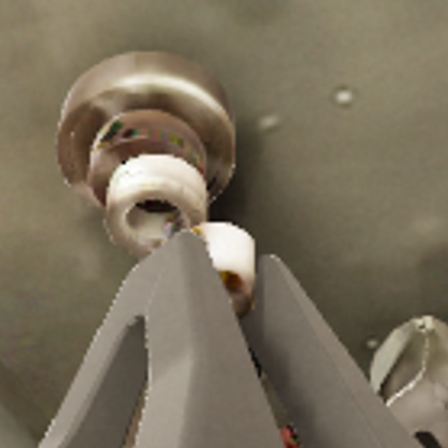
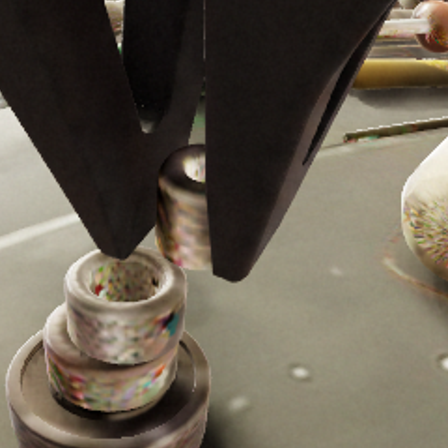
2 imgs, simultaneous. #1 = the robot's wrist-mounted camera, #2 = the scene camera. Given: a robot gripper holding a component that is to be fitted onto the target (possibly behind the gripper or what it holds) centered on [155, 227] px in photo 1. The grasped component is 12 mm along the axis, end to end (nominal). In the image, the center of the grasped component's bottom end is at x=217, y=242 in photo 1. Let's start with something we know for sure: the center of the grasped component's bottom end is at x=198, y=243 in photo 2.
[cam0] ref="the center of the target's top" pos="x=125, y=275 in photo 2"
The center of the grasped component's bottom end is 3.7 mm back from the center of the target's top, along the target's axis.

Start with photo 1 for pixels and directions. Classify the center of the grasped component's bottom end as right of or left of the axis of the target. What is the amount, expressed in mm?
right, 9.5 mm

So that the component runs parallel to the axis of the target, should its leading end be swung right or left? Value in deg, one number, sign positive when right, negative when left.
-2.5

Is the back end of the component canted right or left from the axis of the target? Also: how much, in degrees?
left, 2.5 degrees

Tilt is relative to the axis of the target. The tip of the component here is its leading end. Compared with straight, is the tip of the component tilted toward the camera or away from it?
The tip is tilted 10.2° toward the camera.

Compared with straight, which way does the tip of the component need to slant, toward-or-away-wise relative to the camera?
Away from the camera

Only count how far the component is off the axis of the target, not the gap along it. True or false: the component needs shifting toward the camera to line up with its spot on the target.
False

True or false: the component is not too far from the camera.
True
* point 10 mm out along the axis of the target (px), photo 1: x=151, y=271
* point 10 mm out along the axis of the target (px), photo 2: x=124, y=208
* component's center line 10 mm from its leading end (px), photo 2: x=203, y=182
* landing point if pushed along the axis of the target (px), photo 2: x=197, y=266
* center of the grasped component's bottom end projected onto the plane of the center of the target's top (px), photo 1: x=217, y=226
